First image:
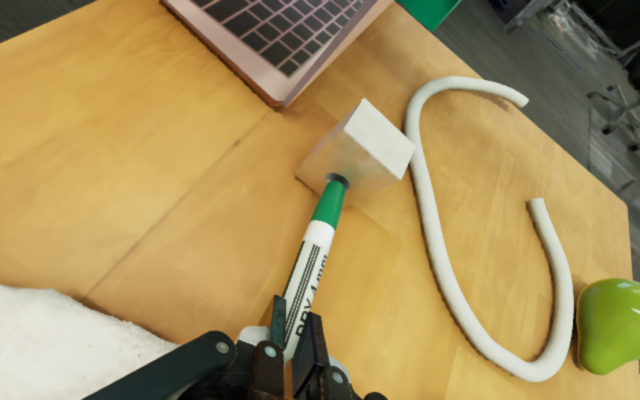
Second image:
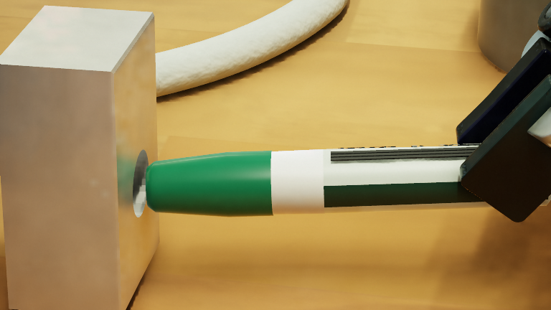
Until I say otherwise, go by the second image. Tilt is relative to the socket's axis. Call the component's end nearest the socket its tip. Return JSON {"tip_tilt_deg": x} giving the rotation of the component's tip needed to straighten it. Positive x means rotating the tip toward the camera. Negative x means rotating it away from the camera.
{"tip_tilt_deg": -6}

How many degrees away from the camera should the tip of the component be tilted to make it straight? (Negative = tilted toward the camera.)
6°

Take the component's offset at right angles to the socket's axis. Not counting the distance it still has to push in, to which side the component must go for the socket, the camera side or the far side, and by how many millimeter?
To the camera side, 1.6 mm.

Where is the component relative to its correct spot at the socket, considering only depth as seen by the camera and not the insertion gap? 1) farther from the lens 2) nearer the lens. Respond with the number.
1

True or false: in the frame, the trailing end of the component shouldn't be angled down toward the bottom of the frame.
False

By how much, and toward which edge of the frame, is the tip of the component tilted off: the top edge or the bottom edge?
6° toward the bottom edge

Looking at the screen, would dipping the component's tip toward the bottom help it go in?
No

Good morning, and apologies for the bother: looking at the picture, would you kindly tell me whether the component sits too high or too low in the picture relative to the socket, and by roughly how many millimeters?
Too low, by 0.8 mm

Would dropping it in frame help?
No

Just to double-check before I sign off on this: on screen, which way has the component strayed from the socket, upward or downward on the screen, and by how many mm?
Downward, 0.8 mm
